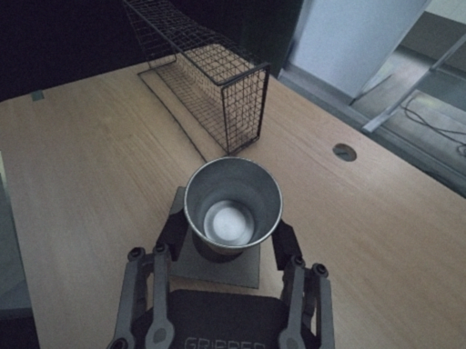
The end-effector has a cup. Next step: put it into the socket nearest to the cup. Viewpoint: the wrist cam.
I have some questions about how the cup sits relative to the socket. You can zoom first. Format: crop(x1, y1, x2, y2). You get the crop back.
crop(170, 180, 290, 300)
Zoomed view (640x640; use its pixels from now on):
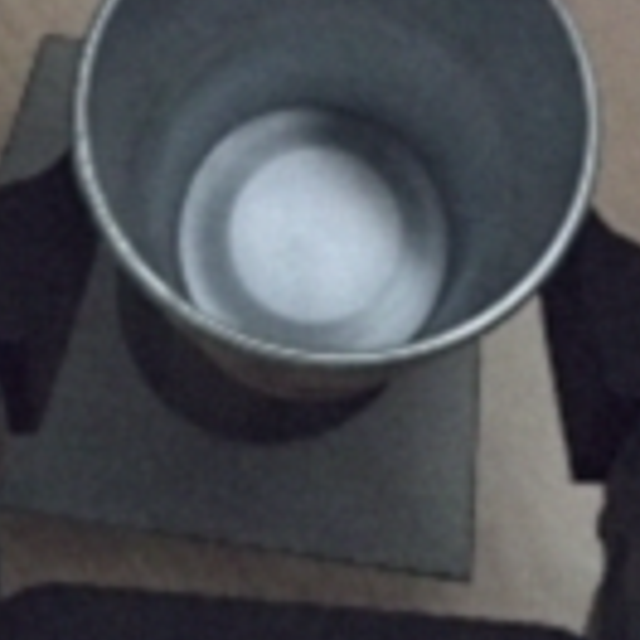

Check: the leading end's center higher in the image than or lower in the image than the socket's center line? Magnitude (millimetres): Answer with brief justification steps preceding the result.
Leading end at (315, 234), socket at (272, 271)
Gap along the axis ≈ 12.6 mm
Pushed straight in, it lands at (312, 248)
Its miss has a component of 22.8 px up in the image
Scale that way ≈ 4.32 px/mm
Offset = 22.8 / 4.32 = 5.3 mm
Answer: Higher, 5.3 mm

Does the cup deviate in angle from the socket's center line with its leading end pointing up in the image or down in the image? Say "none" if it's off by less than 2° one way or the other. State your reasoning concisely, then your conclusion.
Leading end at (315, 234)
50 mm back along its center line: (327, 160)
If it were straight, that would be at (327, 158)
The difference has a component of 2.0 px down in the image
At about 5.4 px/mm, that's 2.0 / 5.4 = 0.4 mm
Its rear end leans asin(0.4 / 50) = 0° that way
Answer: none
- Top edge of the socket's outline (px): (277, 126)
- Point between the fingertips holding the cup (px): (330, 107)
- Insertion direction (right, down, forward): [-0.06, 0.52, 0.85]
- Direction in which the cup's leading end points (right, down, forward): [-0.06, 0.52, 0.85]
